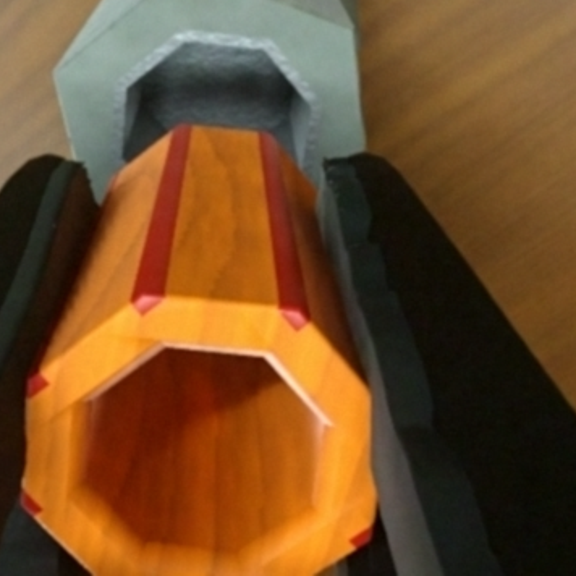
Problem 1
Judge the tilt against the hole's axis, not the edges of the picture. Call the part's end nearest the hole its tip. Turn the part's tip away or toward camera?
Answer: toward
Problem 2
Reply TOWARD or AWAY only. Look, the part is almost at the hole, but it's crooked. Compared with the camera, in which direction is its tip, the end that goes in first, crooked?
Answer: AWAY
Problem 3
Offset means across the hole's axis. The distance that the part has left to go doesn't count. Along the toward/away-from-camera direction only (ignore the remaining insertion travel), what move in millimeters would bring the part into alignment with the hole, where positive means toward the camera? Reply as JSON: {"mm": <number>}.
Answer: {"mm": 1.9}
